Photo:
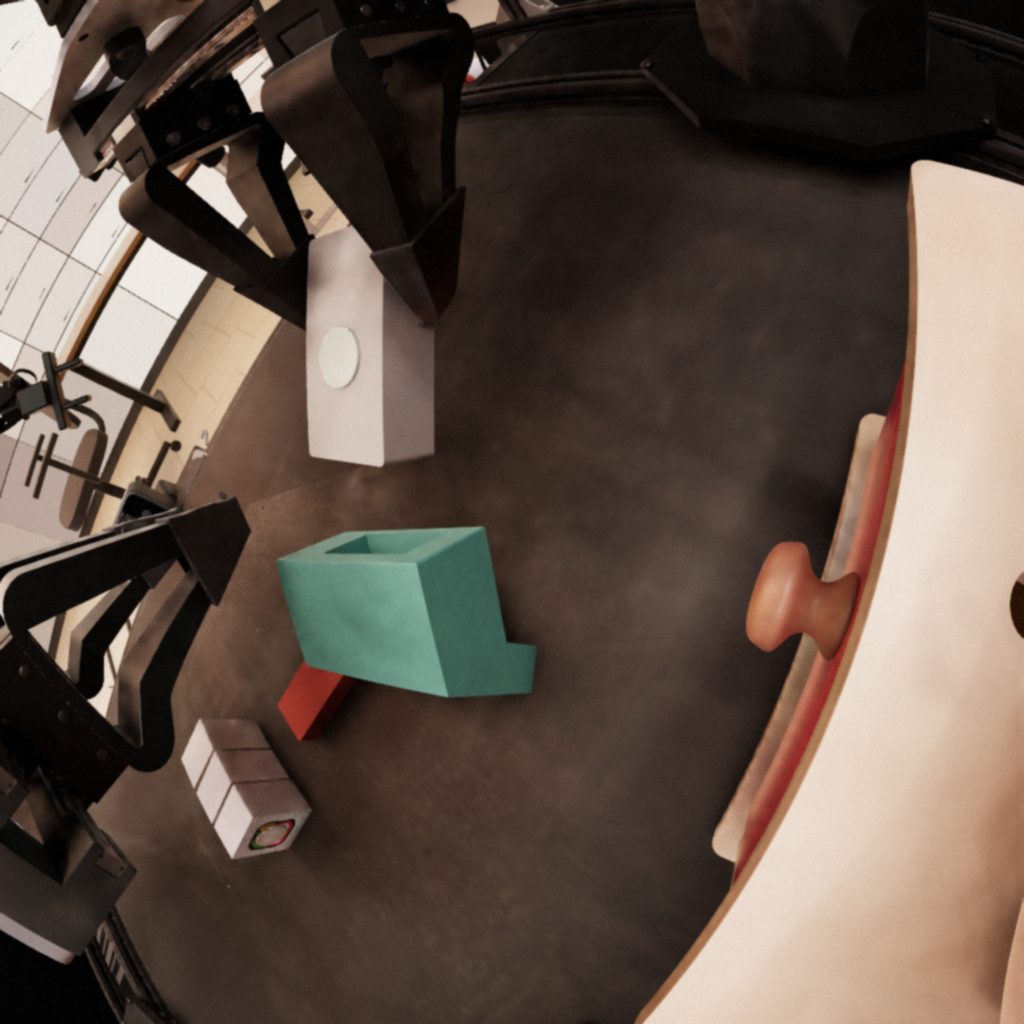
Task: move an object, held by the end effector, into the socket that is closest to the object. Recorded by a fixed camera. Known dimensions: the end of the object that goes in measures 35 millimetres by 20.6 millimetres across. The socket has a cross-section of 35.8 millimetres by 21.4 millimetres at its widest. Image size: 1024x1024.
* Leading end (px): (369, 456)
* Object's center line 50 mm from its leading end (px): (368, 290)
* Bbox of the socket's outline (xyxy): [321, 532, 448, 553]

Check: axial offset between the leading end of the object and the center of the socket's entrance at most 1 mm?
No
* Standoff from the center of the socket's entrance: 27 mm
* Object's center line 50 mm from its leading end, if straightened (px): (343, 297)

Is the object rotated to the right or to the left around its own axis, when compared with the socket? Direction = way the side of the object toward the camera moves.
Left

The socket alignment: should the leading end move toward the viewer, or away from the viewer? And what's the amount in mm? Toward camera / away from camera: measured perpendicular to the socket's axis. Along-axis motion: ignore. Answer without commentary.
Away, 1 mm

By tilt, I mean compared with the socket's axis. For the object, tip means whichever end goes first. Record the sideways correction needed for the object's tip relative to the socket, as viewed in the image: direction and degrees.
Right, 9°

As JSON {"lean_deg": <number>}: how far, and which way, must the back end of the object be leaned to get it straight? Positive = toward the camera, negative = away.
{"lean_deg": -7}

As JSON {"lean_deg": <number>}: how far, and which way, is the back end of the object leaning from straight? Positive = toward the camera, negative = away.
{"lean_deg": 7}

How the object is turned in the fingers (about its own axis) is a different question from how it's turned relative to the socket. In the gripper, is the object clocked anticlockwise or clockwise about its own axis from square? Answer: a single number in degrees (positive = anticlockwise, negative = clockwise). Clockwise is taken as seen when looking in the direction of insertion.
-7
